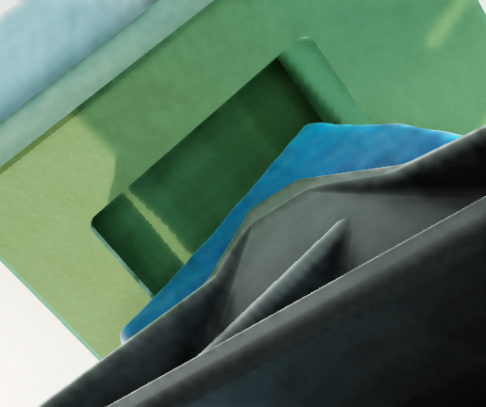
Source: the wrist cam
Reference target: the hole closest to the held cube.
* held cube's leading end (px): [307, 319]
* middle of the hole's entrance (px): [285, 234]
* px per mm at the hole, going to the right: 4.1
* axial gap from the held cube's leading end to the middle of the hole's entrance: 20.4 mm
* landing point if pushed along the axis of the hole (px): [271, 289]
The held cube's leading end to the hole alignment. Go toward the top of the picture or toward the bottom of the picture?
up
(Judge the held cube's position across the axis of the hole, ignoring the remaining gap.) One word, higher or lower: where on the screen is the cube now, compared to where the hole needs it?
lower
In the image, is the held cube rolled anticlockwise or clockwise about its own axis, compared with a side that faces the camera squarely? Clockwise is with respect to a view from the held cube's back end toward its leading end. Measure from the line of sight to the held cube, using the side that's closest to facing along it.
clockwise
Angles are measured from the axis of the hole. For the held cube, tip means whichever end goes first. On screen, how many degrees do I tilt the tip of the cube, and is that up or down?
6°, up
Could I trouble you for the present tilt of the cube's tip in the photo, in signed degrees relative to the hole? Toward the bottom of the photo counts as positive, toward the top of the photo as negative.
+6°
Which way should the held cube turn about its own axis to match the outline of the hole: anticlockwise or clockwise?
clockwise
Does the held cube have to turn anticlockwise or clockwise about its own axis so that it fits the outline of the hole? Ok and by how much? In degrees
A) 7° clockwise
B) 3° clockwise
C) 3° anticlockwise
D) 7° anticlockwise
B
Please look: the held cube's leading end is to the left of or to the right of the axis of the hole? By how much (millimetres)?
3.6 mm left
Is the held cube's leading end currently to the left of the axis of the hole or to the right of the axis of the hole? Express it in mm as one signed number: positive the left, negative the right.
+3.6
